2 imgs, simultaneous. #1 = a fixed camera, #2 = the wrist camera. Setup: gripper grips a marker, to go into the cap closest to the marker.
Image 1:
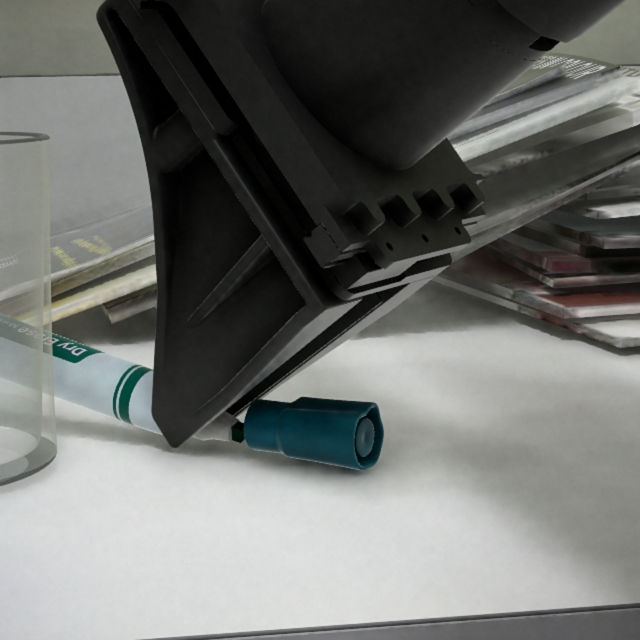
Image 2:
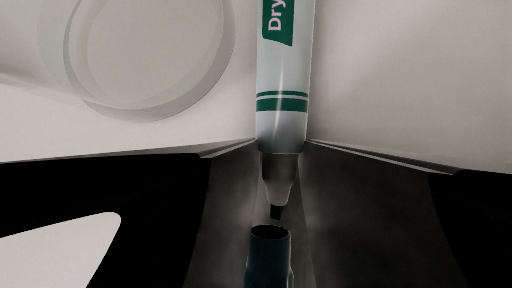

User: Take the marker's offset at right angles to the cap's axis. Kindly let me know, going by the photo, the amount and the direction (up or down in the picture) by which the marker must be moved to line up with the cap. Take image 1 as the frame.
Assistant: Up, 2.8 mm

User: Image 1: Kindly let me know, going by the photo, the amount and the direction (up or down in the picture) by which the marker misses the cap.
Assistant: Down, 2.8 mm

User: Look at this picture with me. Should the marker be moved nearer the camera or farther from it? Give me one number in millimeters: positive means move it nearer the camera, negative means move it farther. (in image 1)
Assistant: +3.1 mm

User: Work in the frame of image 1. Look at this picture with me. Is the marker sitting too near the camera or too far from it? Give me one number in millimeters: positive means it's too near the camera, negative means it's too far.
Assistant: -3.1 mm

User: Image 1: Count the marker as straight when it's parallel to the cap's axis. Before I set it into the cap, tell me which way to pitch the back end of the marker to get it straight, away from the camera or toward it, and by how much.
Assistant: Away from the camera by 3°

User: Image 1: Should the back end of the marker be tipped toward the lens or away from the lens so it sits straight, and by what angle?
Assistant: Away from the lens, 3°

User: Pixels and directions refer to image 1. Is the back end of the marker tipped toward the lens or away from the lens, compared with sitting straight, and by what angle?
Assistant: Toward the lens, 3°

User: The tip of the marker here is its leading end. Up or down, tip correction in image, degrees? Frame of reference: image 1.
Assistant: Up 11°
